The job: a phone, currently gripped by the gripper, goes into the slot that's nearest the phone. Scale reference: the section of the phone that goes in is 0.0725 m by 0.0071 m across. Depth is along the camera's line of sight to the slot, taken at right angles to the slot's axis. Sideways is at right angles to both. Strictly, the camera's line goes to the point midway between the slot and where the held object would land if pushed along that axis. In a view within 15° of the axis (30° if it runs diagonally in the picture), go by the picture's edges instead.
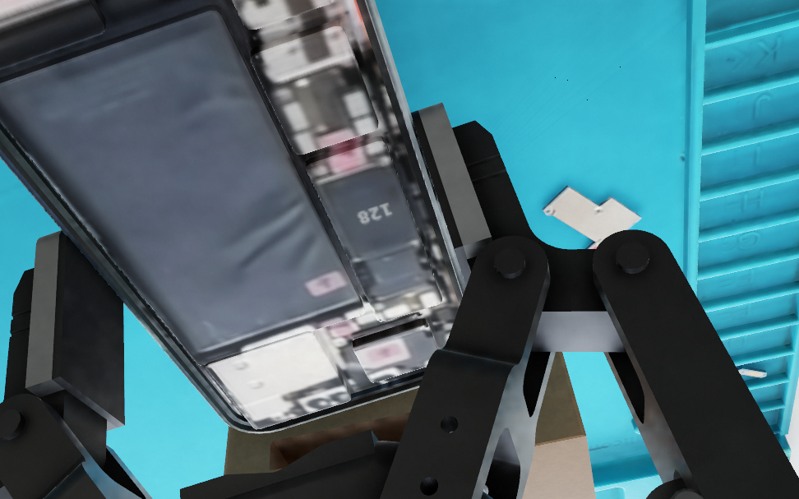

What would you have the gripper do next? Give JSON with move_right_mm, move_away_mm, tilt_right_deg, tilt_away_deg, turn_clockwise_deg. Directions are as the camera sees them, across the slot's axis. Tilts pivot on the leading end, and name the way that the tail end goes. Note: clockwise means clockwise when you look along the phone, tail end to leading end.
{"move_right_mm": 2.5, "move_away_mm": 1.2, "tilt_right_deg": 3, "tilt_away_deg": 3, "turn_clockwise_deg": 5}
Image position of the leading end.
(364, 394)
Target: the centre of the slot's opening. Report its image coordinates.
(390, 430)
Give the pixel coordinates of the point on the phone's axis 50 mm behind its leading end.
(300, 282)
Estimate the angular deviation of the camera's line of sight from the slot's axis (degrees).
37°
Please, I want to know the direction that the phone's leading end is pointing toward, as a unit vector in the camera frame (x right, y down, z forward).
[0.26, 0.64, 0.72]
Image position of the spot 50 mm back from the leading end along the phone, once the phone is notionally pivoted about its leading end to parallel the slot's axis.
(306, 270)
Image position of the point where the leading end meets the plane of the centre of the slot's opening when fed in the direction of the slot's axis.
(384, 437)
